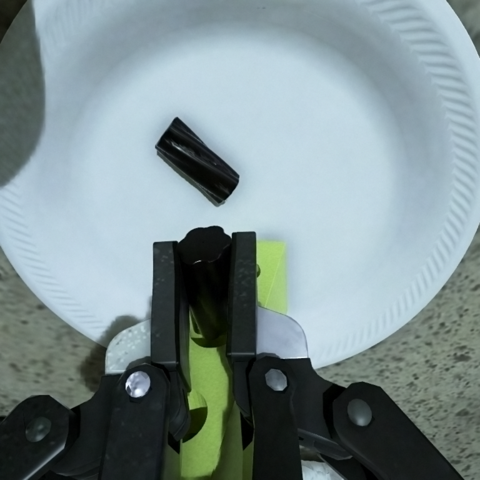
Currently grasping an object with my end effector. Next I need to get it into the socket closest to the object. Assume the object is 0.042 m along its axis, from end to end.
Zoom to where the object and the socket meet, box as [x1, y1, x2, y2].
[90, 160, 300, 370]
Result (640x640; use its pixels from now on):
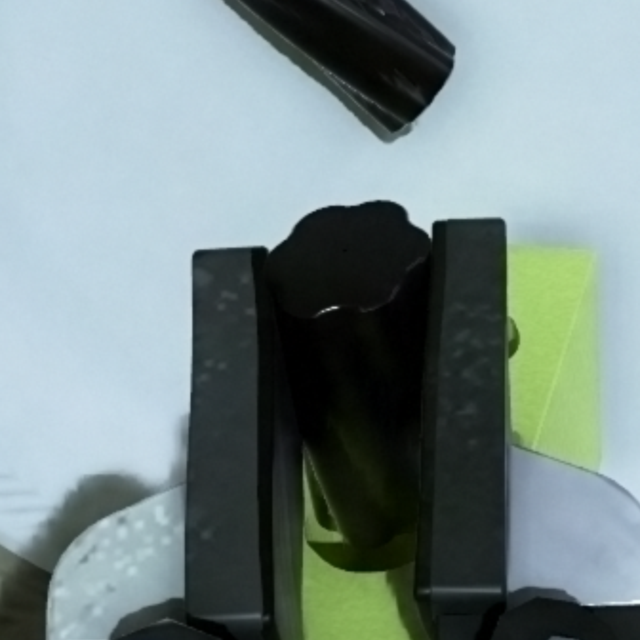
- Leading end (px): [381, 494]
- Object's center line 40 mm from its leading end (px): [338, 260]
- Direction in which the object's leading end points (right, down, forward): [0.05, 0.71, 0.70]
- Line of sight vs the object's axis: 33 deg
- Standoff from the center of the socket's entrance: 3.0 mm
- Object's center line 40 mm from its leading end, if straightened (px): [332, 204]
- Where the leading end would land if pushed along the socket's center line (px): [384, 512]
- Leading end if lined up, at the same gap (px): [377, 494]
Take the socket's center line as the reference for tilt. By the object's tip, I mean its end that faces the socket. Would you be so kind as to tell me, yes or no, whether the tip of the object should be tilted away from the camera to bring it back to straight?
No
